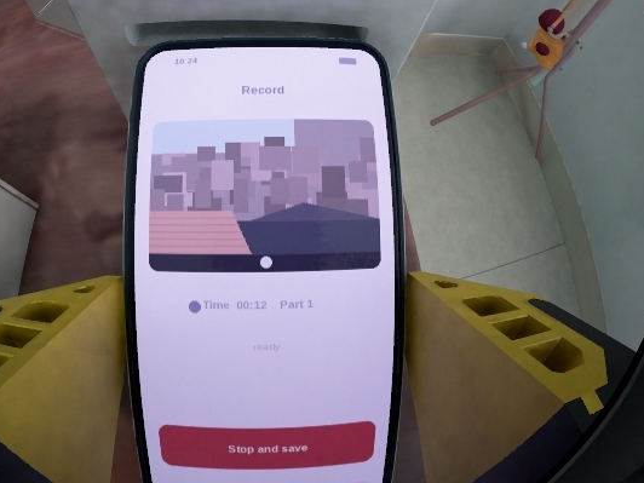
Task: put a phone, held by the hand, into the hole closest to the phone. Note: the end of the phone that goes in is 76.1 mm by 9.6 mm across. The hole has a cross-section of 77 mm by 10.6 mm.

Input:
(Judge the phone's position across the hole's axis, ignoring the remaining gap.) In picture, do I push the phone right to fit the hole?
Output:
No
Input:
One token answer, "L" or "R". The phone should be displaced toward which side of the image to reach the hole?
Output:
L
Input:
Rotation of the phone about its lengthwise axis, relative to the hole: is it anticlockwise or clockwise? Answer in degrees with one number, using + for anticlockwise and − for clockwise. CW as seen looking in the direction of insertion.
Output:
2
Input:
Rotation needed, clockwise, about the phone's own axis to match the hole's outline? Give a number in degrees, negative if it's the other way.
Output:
2
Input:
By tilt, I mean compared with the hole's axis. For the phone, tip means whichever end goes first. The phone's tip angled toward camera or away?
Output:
toward
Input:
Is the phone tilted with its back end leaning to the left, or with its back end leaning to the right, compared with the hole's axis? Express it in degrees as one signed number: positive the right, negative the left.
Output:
1
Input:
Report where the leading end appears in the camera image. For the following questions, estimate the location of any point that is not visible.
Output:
[262, 41]
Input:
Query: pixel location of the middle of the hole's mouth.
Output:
[245, 32]
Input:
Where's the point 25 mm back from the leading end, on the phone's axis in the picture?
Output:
[263, 117]
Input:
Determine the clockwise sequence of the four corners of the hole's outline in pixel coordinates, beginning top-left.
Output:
[122, 25], [370, 27], [362, 49], [130, 47]
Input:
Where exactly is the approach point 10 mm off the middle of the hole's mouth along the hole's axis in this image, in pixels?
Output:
[244, 55]
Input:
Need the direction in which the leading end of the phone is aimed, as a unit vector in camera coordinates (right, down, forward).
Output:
[-0.01, -0.99, 0.15]
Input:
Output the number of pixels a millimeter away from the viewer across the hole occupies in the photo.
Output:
2.2
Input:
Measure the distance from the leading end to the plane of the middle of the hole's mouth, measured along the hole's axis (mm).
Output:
4.4 mm
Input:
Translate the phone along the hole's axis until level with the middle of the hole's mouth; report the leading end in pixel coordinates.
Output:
[262, 31]
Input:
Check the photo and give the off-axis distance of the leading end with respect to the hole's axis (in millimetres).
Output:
5.3 mm
